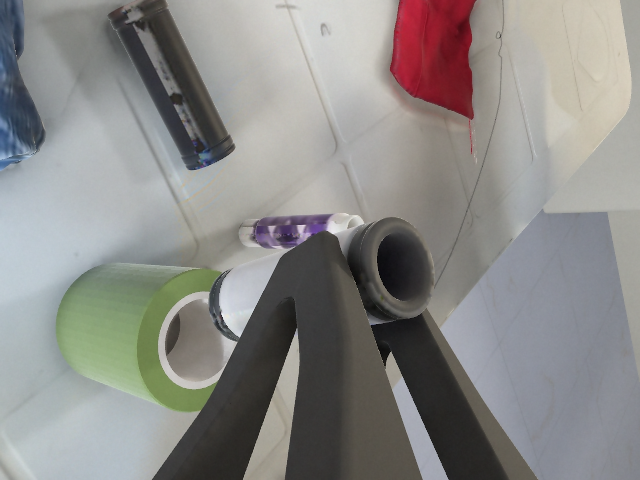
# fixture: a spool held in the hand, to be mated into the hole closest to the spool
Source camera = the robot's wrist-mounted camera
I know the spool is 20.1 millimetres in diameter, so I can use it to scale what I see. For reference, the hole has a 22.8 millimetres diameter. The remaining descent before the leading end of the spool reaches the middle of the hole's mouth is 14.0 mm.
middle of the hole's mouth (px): [201, 340]
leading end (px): [240, 304]
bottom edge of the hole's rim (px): [193, 381]
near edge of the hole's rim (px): [165, 334]
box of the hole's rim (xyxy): [164, 298, 234, 381]
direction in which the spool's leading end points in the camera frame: [-0.64, 0.21, 0.74]
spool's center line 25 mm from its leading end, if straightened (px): [307, 313]
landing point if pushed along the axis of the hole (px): [209, 300]
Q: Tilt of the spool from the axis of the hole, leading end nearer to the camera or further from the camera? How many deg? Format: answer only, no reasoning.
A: 8° further
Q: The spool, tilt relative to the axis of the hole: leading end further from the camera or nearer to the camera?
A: further
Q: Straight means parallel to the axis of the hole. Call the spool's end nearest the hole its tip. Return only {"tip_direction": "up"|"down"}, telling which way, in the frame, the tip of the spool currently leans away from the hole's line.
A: {"tip_direction": "down"}
